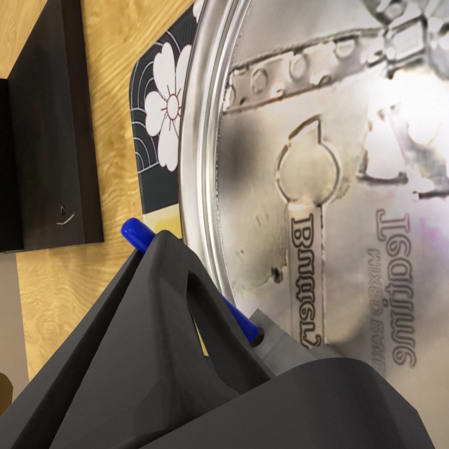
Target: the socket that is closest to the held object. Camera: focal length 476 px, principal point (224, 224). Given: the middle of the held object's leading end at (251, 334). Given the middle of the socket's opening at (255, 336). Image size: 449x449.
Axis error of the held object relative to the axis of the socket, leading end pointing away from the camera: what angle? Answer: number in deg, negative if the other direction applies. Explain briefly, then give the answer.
Leading end at (251, 334)
50 mm back along its center line: (142, 238)
If it were straight, that would be at (143, 247)
The difference has a component of 6.9 px away from the camera
At about 1.89 px/mm, that's 6.9 / 1.89 = 3.7 mm
Its rear end leans asin(3.7 / 50) = 4° that way, so its leading end points towards the camera
Answer: -4
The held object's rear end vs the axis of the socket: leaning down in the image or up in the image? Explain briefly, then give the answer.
Leading end at (251, 334)
50 mm back along its center line: (142, 238)
If it were straight, that would be at (143, 247)
The difference has a component of 7.3 px up in the image
At about 3.88 px/mm, that's 7.3 / 3.88 = 1.9 mm
Its rear end leans asin(1.9 / 50) = 2° that way, so its leading end points down in the image
Answer: Up
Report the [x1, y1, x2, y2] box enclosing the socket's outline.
[245, 326, 264, 347]
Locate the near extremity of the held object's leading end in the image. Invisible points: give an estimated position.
(256, 338)
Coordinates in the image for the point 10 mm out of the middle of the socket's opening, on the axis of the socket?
(237, 322)
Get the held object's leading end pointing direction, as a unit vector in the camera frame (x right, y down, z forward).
[0.60, 0.62, 0.51]
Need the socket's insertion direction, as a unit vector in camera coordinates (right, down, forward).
[0.58, 0.57, 0.57]
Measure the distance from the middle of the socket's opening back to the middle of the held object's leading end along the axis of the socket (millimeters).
1.8
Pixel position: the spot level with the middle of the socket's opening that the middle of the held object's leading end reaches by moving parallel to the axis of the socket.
(254, 336)
